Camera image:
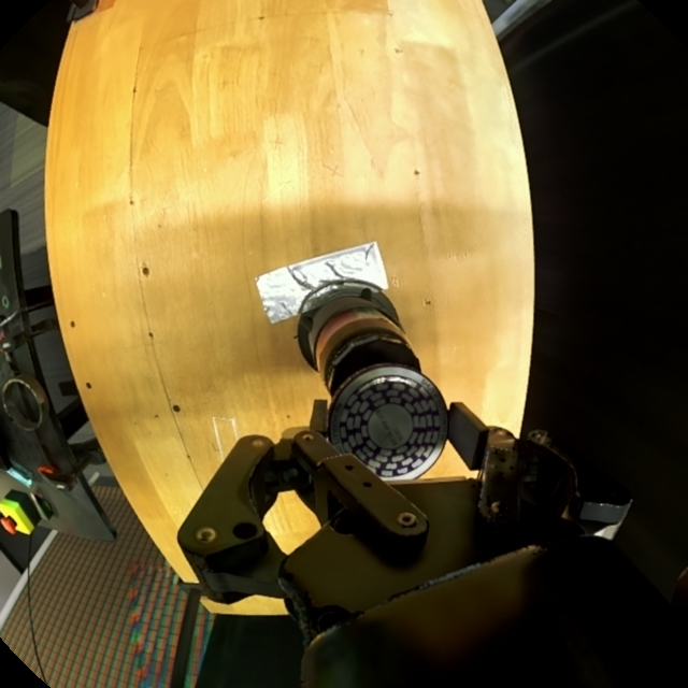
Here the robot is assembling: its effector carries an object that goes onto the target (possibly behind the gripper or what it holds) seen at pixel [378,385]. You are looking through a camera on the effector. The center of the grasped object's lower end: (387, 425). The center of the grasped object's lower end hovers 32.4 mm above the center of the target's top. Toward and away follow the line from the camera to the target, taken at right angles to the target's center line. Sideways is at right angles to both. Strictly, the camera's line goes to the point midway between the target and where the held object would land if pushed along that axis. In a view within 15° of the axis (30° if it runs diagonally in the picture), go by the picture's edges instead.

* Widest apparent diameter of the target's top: 95 px
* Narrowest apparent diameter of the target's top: 84 px

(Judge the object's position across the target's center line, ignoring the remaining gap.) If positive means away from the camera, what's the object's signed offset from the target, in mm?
+8.1 mm

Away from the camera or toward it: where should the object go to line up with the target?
Toward it
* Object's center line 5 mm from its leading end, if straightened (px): (390, 429)
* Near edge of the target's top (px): (357, 344)
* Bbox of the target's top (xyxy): [330, 338, 423, 426]

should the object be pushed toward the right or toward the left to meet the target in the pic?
toward the right

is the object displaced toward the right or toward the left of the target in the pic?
toward the left
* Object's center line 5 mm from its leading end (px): (389, 426)
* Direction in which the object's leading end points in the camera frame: [-0.06, 0.15, 0.99]

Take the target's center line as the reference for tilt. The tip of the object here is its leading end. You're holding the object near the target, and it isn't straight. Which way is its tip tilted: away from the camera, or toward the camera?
away
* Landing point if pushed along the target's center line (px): (375, 399)
